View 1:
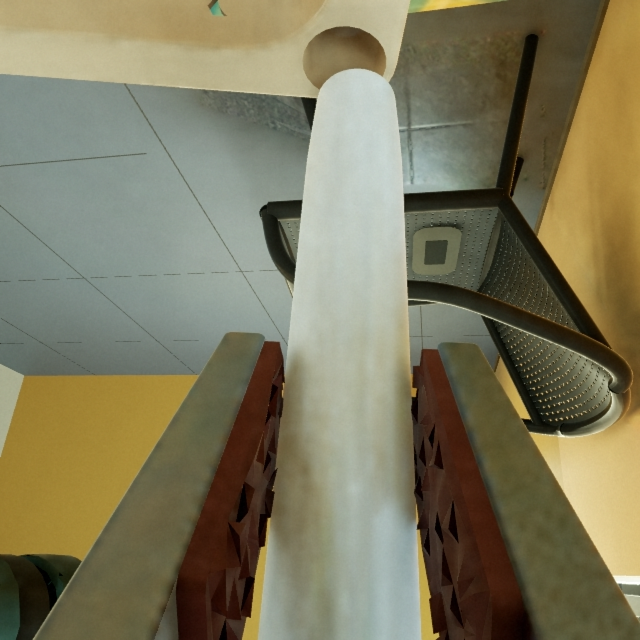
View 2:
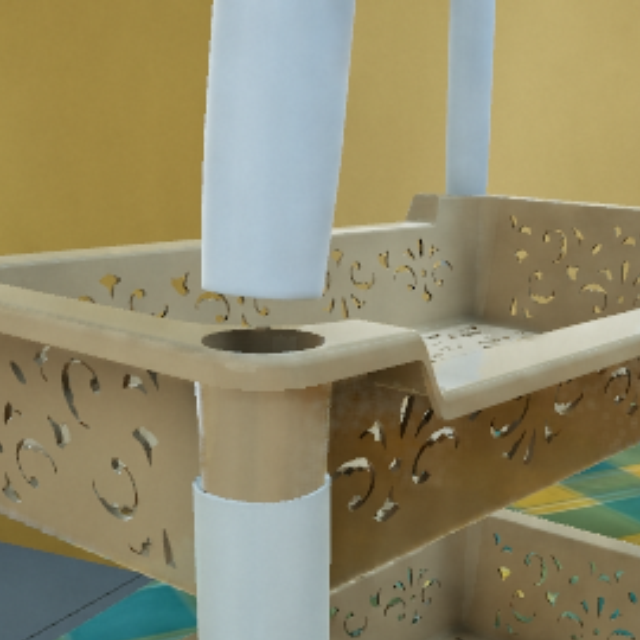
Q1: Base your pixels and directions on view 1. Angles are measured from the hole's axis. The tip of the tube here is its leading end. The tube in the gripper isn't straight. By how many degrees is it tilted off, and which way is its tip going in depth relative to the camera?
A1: 7.1°, tip away from the camera

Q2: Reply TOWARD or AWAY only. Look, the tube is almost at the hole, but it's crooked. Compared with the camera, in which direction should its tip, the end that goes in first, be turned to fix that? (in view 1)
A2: TOWARD

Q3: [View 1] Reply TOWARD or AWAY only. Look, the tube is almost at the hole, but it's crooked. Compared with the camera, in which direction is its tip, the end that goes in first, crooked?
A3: AWAY

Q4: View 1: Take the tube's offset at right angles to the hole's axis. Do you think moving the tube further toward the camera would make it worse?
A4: No

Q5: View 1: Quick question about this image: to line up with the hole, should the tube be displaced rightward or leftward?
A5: It should be displaced leftward.

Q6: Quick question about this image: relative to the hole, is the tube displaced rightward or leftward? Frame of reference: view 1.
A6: It's displaced rightward.
